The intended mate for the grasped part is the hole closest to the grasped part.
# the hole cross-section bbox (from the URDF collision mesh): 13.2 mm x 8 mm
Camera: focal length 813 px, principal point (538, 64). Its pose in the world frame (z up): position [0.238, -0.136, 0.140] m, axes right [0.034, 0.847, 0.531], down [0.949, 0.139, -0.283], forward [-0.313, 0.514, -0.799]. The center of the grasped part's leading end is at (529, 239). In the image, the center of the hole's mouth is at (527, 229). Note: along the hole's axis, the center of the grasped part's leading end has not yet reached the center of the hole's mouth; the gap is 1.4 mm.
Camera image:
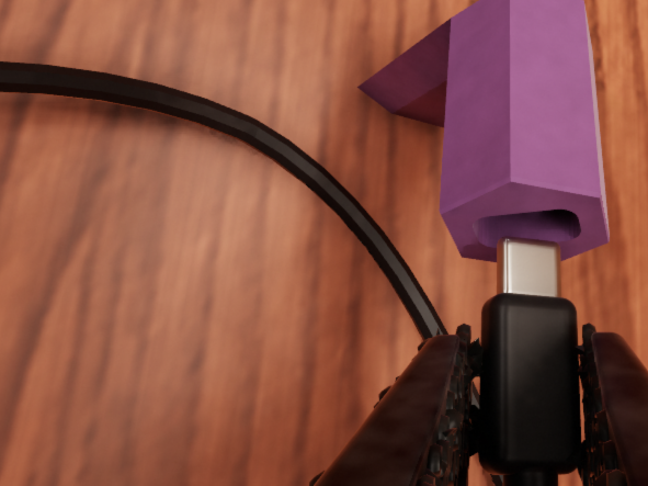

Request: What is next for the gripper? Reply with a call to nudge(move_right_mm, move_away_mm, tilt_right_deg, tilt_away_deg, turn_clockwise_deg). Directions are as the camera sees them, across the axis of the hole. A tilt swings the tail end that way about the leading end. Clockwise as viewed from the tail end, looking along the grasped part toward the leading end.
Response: nudge(-0.2, 0.0, 1, -13, -34)
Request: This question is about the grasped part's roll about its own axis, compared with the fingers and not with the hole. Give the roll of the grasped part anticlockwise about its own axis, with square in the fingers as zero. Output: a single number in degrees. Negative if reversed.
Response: -25
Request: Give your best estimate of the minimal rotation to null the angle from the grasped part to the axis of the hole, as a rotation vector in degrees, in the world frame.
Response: [0, -11, -6]
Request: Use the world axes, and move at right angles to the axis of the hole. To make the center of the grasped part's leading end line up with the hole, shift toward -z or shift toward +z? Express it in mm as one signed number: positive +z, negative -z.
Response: 0
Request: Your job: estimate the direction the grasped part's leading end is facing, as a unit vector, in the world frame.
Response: [-0.99, 0.11, -0.13]
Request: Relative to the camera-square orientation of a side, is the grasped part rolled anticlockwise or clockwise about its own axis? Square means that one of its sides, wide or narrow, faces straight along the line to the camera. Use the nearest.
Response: clockwise
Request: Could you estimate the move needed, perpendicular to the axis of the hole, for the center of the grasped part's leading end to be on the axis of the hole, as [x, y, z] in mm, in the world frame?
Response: [0.0, -0.2, -0.1]
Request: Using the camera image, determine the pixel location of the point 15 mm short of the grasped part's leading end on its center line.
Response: (529, 367)
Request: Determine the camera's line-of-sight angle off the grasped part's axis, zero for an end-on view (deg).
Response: 74°
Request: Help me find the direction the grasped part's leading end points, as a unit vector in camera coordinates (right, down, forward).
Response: [-0.01, -0.88, 0.47]
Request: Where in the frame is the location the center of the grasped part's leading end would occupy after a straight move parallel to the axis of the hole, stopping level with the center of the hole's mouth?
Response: (528, 229)
